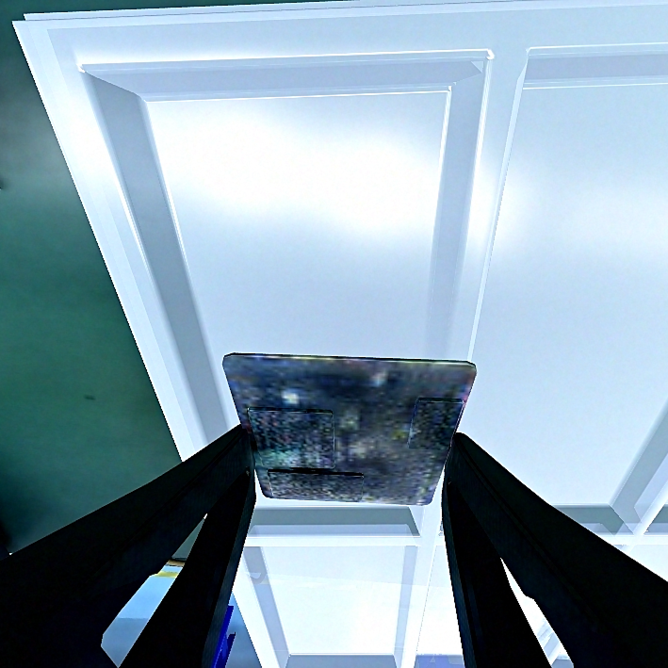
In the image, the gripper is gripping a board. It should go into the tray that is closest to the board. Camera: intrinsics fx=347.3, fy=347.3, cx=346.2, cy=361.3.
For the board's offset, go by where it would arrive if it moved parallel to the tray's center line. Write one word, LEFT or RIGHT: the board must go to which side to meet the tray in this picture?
LEFT
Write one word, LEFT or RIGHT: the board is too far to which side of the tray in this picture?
RIGHT
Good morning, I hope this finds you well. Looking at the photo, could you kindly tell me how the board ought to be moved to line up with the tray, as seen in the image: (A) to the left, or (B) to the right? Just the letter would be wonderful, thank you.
A
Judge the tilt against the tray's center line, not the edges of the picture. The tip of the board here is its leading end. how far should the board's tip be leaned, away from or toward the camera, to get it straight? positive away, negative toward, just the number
+10°
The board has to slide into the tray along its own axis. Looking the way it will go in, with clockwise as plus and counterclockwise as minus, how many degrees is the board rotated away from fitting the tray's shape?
+2°
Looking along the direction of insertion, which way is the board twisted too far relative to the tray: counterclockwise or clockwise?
clockwise
